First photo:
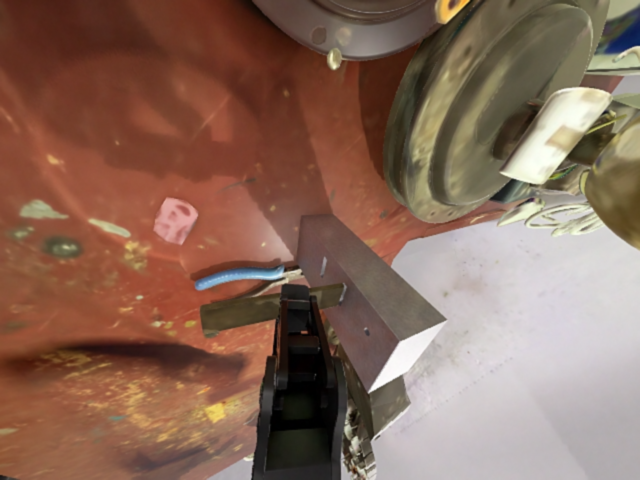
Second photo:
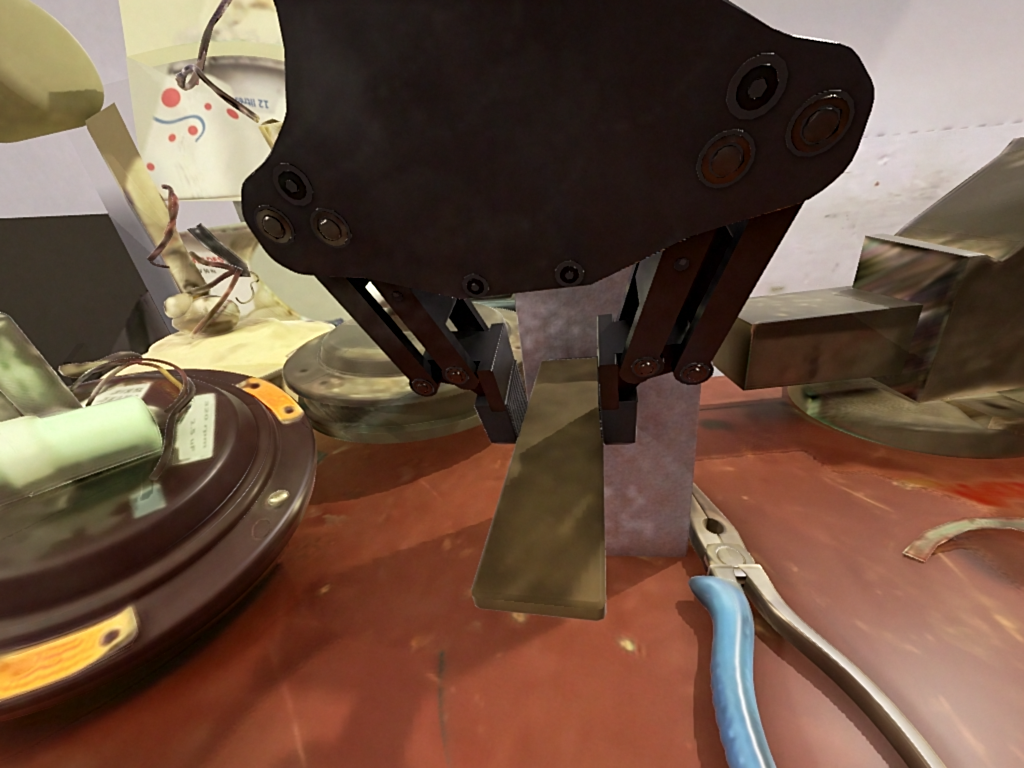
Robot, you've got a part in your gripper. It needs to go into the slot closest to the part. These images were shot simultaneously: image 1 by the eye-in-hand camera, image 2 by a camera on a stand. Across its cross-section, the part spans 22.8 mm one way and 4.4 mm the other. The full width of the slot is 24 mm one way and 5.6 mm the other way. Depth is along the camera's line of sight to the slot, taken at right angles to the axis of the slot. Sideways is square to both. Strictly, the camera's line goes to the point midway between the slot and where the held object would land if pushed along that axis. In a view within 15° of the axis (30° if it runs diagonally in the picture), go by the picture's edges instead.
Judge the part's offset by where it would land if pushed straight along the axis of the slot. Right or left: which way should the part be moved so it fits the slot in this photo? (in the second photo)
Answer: right
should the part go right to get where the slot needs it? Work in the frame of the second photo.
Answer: yes
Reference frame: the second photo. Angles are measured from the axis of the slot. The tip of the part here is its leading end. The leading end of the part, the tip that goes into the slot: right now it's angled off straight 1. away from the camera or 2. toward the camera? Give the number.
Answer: 2
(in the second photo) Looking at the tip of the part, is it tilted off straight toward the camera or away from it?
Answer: Toward
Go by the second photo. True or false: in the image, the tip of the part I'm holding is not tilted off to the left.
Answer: True
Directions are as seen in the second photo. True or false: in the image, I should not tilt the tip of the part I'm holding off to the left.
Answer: False
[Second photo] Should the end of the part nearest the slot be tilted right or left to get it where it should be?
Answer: left
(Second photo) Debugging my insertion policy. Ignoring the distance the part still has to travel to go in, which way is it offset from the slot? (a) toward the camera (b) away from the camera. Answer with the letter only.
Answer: a
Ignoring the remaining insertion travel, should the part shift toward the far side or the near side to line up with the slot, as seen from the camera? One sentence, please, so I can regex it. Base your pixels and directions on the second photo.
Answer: It should shift toward the far side.
